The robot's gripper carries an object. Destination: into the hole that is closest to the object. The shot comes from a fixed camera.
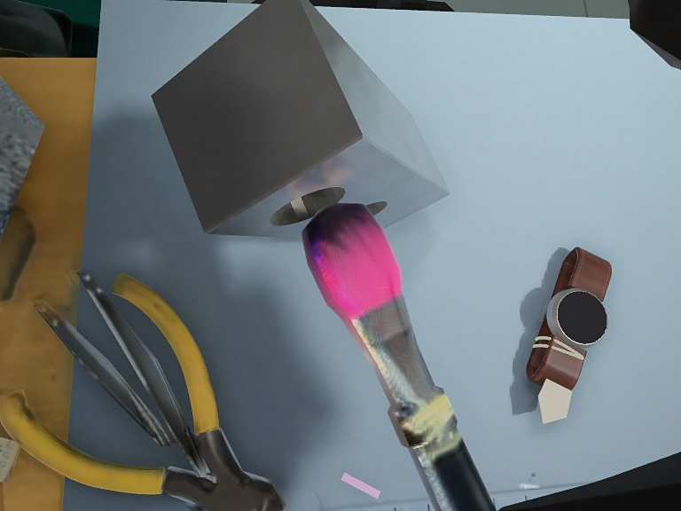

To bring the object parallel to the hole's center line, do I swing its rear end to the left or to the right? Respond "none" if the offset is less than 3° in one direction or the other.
none
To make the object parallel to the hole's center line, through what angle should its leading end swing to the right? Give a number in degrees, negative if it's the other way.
+1
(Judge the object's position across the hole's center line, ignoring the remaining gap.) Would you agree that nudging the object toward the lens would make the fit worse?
Yes
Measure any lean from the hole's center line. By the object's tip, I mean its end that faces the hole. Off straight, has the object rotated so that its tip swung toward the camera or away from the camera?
Away from the camera
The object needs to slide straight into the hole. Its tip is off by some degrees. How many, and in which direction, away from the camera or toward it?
2 degrees, away from the camera.
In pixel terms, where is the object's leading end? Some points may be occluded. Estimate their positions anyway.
[328, 209]
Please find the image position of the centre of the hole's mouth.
[308, 207]
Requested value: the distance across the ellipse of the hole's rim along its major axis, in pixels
82 px
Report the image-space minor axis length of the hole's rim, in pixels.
23 px
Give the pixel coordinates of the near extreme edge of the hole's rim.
[302, 196]
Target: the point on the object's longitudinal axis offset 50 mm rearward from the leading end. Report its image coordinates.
[404, 377]
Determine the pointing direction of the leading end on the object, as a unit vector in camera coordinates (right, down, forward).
[-0.40, -0.89, 0.20]
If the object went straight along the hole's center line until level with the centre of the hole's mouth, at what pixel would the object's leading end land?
[322, 195]
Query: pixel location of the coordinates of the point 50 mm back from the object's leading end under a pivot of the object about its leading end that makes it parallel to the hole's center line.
[402, 377]
